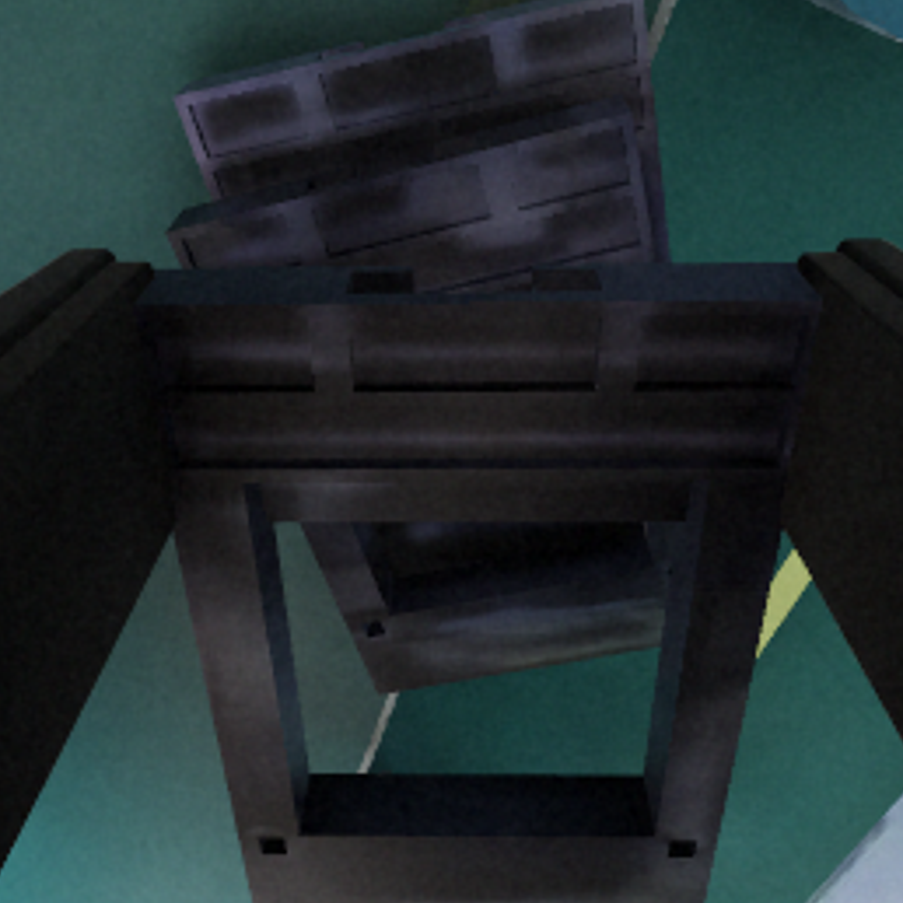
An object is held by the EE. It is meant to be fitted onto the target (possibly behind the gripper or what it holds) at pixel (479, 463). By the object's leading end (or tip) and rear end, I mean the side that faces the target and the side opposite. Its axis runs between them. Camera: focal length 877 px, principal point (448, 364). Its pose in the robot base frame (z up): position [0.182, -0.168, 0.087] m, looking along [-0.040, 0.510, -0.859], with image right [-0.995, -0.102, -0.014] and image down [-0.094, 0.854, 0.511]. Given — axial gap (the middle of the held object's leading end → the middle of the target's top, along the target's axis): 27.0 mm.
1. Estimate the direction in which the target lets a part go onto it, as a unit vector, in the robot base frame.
[0.00, 0.00, -1.00]
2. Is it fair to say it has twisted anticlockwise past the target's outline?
No
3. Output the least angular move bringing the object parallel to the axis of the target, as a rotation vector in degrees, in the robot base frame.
[-2, -1, 0]
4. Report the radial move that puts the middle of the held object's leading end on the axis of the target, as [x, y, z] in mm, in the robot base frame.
[-0.9, -0.4, 0.0]
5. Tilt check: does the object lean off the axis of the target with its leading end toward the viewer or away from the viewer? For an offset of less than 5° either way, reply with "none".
none
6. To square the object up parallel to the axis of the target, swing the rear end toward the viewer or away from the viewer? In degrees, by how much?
2° away
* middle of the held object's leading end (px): (474, 624)
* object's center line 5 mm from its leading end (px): (475, 661)
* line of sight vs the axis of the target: 37°
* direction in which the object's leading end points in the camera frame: [0.02, -0.48, 0.88]
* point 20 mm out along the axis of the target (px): (482, 573)
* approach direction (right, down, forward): [0.01, -0.51, 0.86]
